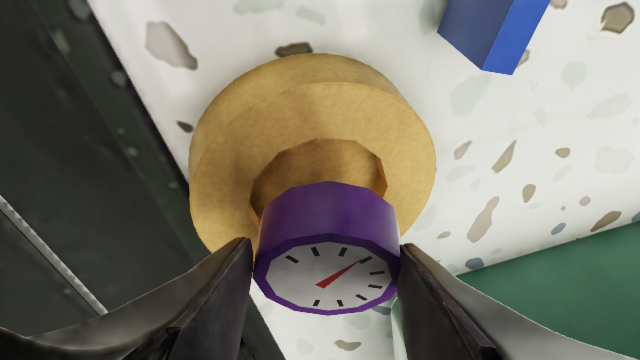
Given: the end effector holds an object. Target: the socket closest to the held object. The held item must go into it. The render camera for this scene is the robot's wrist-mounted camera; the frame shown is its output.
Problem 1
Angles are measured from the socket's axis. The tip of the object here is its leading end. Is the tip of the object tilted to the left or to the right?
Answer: The tip is tilted to the right.
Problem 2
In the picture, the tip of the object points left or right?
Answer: right
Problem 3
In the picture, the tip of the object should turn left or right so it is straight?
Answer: left
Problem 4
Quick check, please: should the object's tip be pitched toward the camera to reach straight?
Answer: No
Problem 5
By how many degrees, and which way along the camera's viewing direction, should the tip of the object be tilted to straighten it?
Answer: 4° away from the camera
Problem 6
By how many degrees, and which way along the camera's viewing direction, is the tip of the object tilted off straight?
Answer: 4° toward the camera
